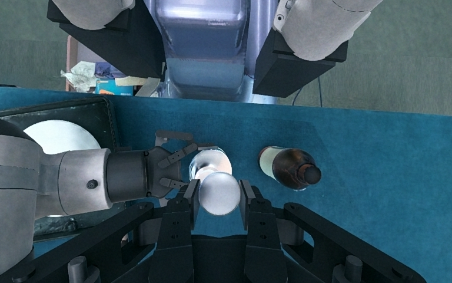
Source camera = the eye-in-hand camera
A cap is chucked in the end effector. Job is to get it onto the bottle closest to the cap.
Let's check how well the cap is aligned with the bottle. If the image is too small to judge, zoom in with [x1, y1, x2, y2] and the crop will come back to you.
[170, 130, 270, 230]
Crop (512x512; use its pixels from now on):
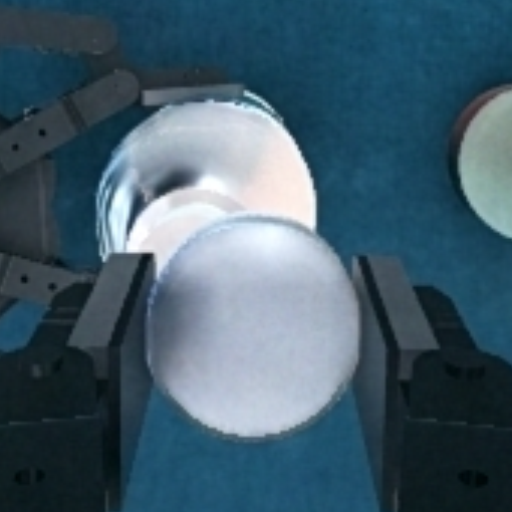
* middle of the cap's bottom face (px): [253, 305]
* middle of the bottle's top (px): [191, 274]
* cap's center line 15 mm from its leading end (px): [253, 332]
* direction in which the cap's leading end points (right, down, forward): [-0.03, -0.01, 1.00]
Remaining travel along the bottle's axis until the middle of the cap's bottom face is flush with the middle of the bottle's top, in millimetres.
Hard to tell when looking along the axis: roughly 40 to 62 mm. A look from the side would settle it.
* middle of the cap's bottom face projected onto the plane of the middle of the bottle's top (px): [251, 252]
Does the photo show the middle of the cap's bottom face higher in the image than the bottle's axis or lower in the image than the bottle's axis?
higher
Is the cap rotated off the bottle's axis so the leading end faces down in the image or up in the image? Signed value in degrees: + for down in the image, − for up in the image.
-0.6
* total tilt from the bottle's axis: 0.9°
